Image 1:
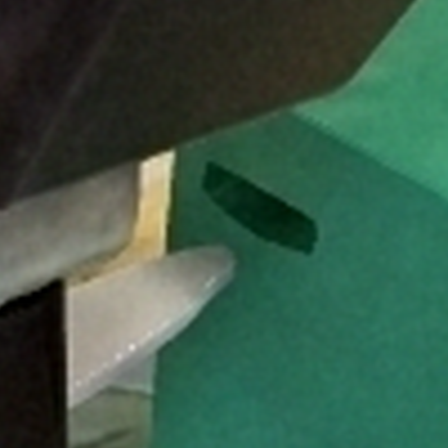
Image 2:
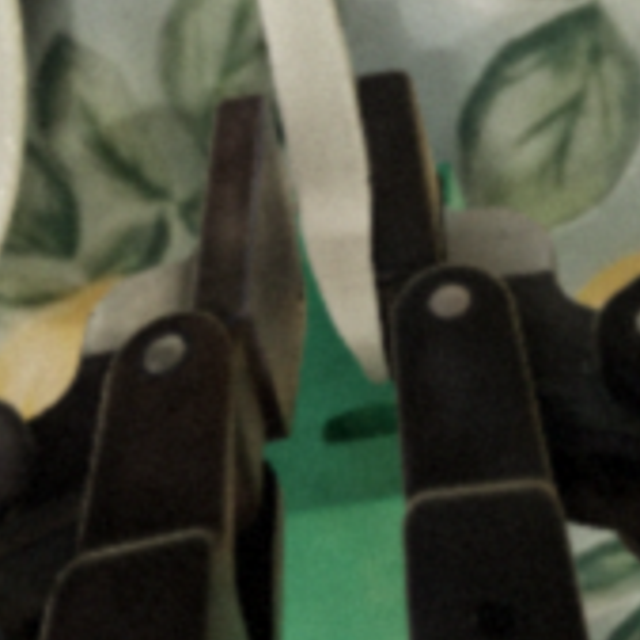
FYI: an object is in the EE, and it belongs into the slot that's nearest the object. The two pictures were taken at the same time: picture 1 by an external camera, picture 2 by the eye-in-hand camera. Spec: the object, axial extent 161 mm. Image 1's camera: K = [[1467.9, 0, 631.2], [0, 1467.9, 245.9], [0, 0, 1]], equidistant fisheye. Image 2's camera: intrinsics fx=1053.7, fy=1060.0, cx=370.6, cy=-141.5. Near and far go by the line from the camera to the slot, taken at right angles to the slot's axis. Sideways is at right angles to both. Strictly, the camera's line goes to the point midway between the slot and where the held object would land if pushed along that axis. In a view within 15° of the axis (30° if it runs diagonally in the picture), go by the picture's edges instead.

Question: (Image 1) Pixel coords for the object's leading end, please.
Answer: (227, 258)
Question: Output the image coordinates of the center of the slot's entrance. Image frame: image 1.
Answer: (258, 211)
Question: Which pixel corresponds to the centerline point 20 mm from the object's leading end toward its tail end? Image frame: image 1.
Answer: (73, 345)
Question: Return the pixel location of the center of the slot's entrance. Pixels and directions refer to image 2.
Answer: (370, 421)
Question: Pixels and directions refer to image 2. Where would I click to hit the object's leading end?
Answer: (381, 376)
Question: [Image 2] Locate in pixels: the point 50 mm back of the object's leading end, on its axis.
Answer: (312, 89)
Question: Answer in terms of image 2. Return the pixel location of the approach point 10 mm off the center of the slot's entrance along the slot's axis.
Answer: (349, 370)
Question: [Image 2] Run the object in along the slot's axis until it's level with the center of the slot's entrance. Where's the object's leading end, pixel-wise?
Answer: (384, 384)
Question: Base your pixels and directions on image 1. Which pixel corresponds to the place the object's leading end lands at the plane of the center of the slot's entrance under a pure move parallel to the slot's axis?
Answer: (237, 251)
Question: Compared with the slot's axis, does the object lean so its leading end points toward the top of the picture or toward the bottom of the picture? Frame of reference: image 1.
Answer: down
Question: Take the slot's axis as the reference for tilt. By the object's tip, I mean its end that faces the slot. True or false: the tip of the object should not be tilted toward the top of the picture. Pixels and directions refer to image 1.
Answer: False
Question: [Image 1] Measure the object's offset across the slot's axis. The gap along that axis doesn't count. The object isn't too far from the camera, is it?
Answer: Yes, it is.
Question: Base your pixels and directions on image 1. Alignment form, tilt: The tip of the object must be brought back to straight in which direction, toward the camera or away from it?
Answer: The tip must be brought back 5° away from the camera.
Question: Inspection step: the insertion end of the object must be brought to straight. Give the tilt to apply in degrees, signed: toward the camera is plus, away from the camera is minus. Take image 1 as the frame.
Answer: -5°
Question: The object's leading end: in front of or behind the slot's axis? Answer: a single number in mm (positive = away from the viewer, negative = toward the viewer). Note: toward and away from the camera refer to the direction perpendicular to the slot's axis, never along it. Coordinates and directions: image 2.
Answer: +4.9
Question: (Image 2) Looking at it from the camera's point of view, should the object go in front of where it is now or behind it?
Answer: front
